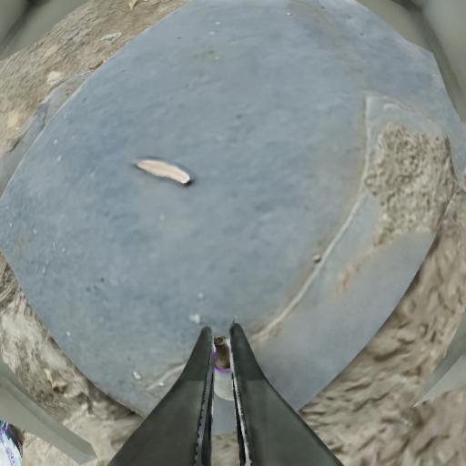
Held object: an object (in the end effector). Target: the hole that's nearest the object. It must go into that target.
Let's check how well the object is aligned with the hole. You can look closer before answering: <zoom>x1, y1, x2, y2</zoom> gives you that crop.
<zoom>180, 320, 280, 420</zoom>
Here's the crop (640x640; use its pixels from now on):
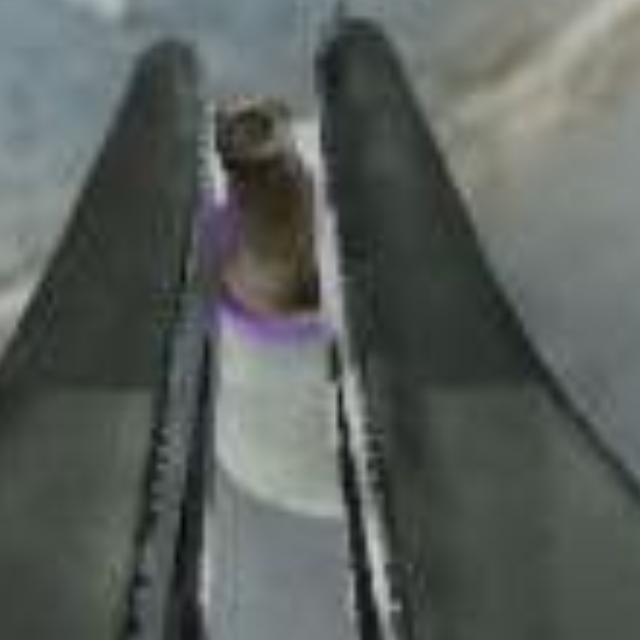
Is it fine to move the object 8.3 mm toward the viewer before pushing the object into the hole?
No. That move goes the wrong way. Shift the object 8.3 mm away from the viewer. Then guide it straight in.
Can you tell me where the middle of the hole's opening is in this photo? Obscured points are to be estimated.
(288, 249)
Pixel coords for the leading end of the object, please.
(291, 269)
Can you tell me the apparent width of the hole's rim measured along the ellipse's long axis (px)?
180 px
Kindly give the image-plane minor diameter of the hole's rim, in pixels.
152 px
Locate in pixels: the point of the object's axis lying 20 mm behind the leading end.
(255, 140)
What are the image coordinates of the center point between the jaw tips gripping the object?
(264, 84)
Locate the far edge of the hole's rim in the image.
(266, 177)
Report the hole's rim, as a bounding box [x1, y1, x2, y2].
[199, 174, 378, 328]
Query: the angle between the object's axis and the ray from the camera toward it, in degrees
28°
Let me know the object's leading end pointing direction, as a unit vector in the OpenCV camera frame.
[0.10, 0.84, 0.53]
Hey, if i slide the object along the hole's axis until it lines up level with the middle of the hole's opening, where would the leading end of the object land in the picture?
(309, 329)
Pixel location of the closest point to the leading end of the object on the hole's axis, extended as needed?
(269, 184)
